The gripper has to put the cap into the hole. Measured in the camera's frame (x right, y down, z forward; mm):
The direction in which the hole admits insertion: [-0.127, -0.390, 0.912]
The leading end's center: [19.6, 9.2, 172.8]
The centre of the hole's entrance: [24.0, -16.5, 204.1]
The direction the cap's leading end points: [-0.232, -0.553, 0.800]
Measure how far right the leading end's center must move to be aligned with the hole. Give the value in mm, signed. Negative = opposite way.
9

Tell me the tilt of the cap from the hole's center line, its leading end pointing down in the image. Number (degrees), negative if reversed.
-11

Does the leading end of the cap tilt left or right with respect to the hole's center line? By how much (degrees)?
left, 6 degrees

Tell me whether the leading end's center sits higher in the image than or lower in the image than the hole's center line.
lower
